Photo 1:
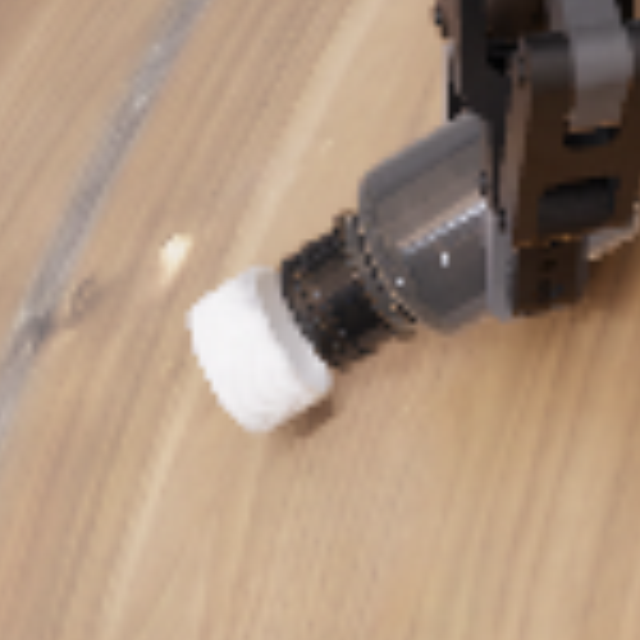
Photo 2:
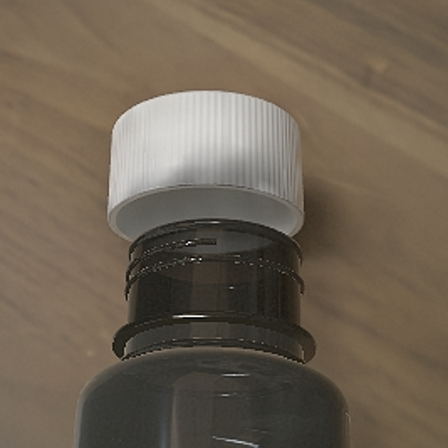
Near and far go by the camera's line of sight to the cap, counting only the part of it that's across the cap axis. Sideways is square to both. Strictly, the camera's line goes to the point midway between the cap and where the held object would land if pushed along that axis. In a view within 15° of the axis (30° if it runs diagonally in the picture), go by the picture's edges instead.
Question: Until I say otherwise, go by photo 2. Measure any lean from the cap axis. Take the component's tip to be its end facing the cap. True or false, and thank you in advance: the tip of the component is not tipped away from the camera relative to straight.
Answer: False

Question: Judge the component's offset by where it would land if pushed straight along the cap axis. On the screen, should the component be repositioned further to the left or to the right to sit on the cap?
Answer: It should be repositioned further to the left.

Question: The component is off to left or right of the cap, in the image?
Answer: Right

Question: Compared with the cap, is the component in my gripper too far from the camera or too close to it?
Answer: It's too far from the camera.
